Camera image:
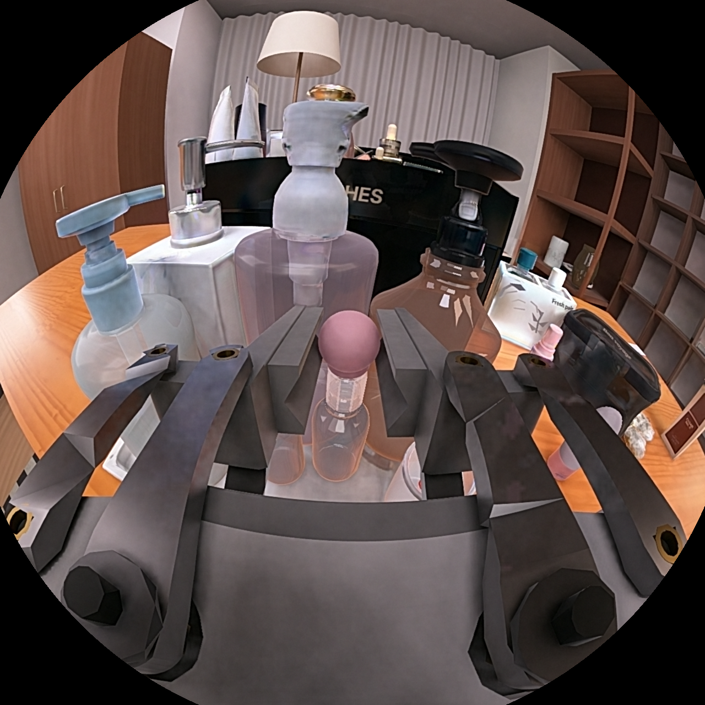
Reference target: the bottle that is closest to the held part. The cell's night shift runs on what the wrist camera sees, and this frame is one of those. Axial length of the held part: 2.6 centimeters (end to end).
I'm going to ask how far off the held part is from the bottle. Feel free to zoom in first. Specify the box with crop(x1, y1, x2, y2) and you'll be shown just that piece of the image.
crop(260, 310, 380, 430)
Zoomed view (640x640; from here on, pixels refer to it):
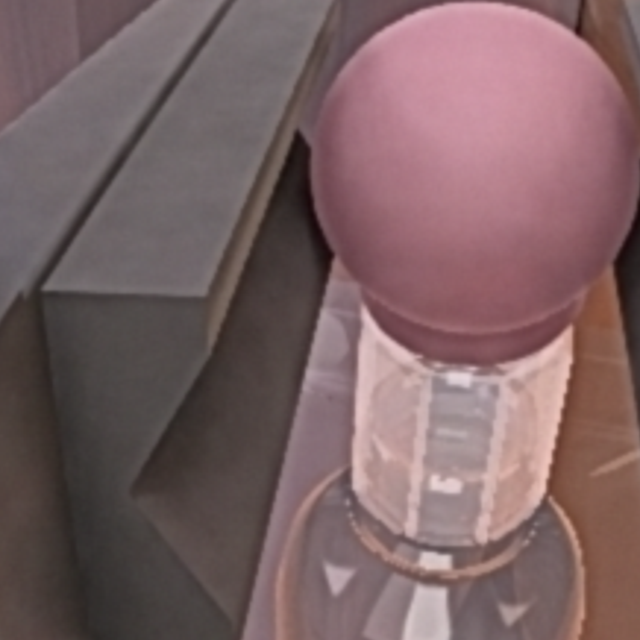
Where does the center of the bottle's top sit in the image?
(469, 310)
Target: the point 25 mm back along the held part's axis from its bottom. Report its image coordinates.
(479, 51)
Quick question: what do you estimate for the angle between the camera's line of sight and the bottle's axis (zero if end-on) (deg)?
47 deg
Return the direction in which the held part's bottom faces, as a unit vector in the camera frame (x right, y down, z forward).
[-0.03, 0.66, 0.75]
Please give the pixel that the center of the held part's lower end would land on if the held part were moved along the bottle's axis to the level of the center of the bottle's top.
(470, 292)
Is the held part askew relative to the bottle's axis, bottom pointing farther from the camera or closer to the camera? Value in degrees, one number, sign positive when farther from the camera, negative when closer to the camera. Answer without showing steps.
10
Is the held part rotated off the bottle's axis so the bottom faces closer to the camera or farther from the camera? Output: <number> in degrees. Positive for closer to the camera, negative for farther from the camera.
-10
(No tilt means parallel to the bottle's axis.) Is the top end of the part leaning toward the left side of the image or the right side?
Left side
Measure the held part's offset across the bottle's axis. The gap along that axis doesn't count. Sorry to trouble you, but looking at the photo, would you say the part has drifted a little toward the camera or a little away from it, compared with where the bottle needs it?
away
